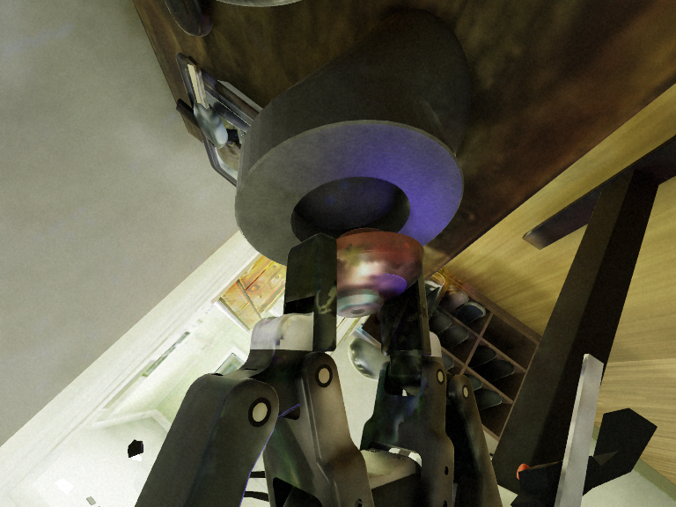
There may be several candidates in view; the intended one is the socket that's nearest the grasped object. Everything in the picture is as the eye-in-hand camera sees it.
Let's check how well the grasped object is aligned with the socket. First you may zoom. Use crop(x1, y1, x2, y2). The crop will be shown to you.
crop(240, 100, 520, 380)
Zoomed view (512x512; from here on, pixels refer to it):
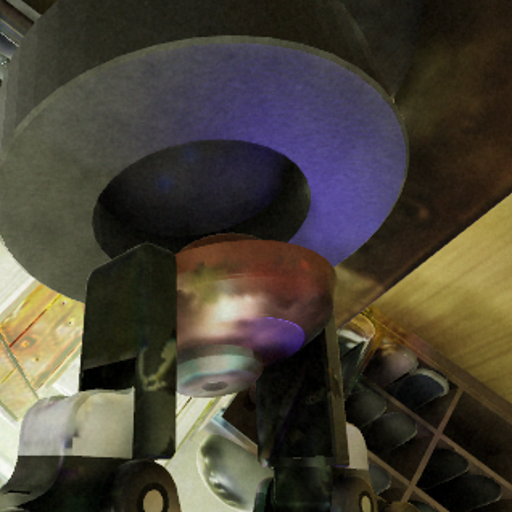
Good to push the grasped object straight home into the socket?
No. Shift the grasped object 3.0 mm left and 2.8 mm toward the camera. Then push it straight in.
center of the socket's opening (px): [202, 221]
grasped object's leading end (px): [221, 260]
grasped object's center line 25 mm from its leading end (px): [237, 359]
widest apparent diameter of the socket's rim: 221 px
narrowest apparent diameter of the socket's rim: 136 px
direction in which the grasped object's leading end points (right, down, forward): [-0.09, -0.85, 0.52]
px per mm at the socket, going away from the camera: 2.5
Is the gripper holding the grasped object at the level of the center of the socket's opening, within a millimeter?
no
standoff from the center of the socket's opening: 10.4 mm
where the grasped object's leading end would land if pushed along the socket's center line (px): [215, 225]
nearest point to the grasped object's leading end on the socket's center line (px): [208, 256]
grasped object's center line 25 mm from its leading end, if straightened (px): [239, 359]
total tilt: 1°
